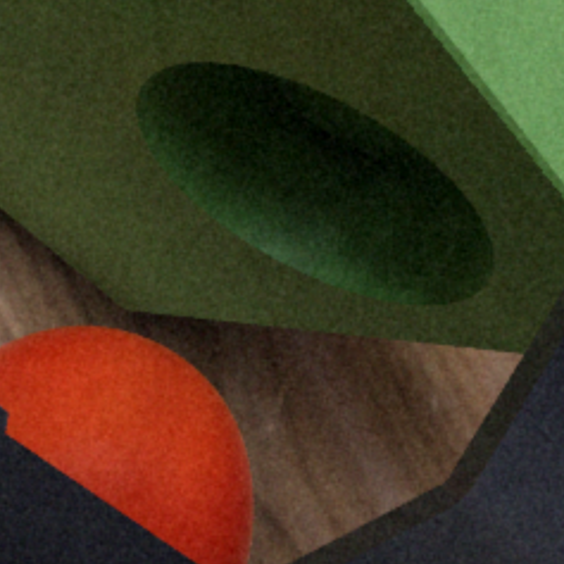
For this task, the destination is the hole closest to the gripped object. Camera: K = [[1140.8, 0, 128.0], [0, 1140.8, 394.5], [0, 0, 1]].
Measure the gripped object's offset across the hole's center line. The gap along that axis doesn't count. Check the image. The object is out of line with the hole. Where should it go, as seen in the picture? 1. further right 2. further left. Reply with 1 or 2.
1
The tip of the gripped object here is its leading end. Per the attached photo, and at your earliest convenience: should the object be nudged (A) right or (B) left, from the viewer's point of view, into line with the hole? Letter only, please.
A
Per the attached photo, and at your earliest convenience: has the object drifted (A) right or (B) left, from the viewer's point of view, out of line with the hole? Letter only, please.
B
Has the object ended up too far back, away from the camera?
Yes
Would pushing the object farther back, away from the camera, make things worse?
Yes
